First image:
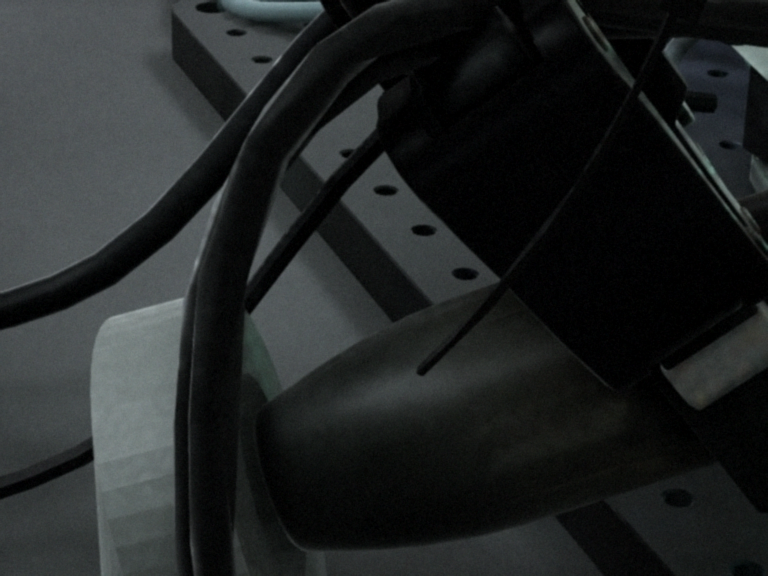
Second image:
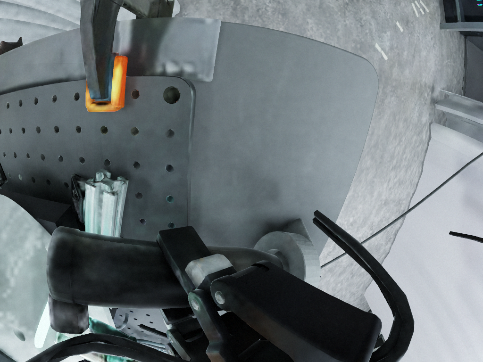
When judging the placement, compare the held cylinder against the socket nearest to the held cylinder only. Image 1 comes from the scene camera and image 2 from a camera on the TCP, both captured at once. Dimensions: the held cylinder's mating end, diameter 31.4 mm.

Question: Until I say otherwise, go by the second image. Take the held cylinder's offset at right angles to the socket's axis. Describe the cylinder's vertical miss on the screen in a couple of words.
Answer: Too far up
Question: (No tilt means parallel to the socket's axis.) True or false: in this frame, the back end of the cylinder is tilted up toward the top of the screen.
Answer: False
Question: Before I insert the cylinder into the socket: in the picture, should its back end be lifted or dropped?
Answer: Lifted
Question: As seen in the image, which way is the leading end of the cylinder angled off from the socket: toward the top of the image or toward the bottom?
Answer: top
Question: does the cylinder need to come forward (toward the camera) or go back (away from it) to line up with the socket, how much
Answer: back, 2.5 mm
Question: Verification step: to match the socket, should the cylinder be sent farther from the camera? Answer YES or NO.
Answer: YES
